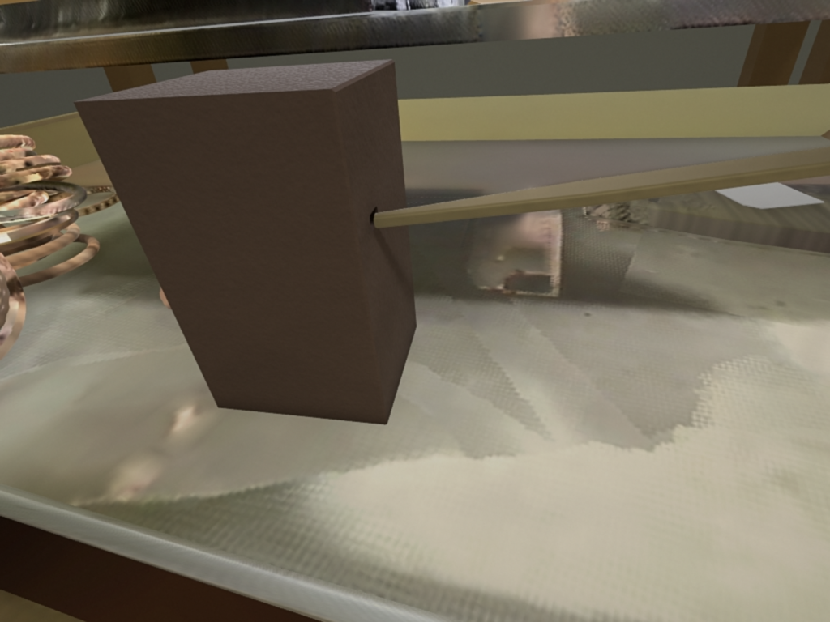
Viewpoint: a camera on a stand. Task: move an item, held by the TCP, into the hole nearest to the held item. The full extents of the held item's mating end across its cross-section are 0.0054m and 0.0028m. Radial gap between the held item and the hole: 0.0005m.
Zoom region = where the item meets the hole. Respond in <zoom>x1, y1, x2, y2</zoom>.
<zoom>320, 130, 490, 300</zoom>
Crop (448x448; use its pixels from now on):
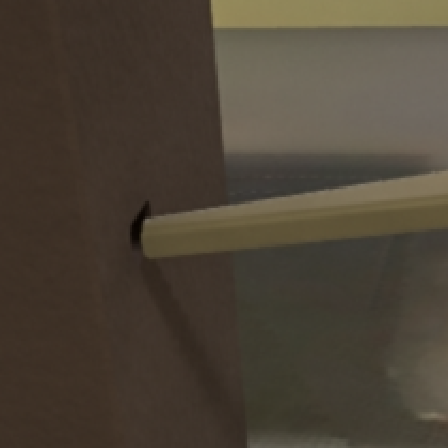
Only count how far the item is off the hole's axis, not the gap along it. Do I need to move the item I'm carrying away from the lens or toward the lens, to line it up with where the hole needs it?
I need to move it away from the lens.
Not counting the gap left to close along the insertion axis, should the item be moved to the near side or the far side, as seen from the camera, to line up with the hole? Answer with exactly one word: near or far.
far
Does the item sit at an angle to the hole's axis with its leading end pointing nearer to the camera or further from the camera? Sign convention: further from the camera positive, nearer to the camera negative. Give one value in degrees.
-8.1
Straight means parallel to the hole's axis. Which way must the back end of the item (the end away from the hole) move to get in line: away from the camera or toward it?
Toward it
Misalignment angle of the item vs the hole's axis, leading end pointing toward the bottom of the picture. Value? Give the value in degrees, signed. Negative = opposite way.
7.9
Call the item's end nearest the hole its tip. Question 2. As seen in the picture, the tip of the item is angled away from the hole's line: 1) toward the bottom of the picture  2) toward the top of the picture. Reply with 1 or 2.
1
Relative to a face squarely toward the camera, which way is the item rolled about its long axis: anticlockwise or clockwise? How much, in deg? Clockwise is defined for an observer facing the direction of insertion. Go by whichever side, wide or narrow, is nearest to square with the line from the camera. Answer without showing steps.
anticlockwise, 26.8°
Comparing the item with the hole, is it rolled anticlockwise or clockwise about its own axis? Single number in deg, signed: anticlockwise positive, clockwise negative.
4.9
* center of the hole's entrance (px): (142, 233)
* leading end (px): (143, 239)
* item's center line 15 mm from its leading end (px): (332, 214)
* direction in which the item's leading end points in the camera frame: [-0.99, 0.11, 0.08]
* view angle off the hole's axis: 73.4°
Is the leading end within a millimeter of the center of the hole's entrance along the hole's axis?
yes
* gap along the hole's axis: 0.0009 m
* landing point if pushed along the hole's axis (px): (132, 239)
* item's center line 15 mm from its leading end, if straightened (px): (332, 241)
